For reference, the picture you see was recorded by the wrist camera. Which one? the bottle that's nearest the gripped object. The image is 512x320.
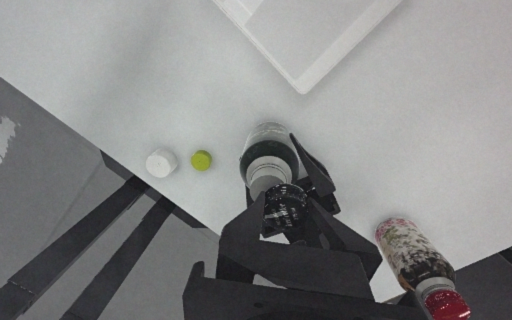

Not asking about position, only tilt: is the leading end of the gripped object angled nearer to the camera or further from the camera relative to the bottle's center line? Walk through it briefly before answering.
Leading end at (284, 199)
10 mm back along its center line: (284, 207)
If it were straight, that would be at (284, 205)
The difference has a component of 1.6 px further from the camera
At about 0.98 px/mm, that's 1.6 / 0.98 = 1.6 mm
Its rear end leans asin(1.6 / 10) = 9° that way, so its leading end points nearer to the camera
=> nearer

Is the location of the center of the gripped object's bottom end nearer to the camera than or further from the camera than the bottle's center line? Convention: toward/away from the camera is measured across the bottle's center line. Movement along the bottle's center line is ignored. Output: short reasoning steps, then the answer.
Leading end at (284, 199), bottle at (268, 191)
Gap along the axis ≈ 4.3 mm
Pushed straight on, it lands at (284, 196)
Its miss has a component of 4.5 px further from the camera
Scale that way ≈ 0.95 px/mm
Offset = 4.5 / 0.95 = 4.7 mm
=> further
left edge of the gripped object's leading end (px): (262, 198)
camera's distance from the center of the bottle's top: 19.9 cm
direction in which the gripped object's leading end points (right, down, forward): [0.07, -0.56, 0.83]
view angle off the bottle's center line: 32°
